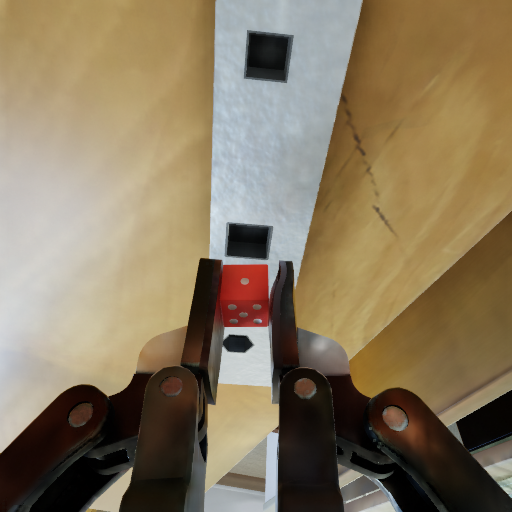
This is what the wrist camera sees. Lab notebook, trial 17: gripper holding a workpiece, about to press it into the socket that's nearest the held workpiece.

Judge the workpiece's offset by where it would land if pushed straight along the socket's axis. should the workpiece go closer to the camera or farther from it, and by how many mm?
farther from the camera, 3 mm
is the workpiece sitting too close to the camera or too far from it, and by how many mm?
too close to the camera, 3 mm
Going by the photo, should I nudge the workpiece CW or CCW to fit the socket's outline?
Nudge it 6° CW.
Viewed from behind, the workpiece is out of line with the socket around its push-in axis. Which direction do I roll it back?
Clockwise
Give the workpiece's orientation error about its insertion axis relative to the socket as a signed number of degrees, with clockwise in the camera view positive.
-6°
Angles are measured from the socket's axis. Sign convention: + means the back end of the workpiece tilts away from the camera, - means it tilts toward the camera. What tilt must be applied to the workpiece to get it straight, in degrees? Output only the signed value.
-4
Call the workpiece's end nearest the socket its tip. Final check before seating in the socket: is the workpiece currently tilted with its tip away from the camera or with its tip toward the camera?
It is tilted with its tip 4° toward the camera.
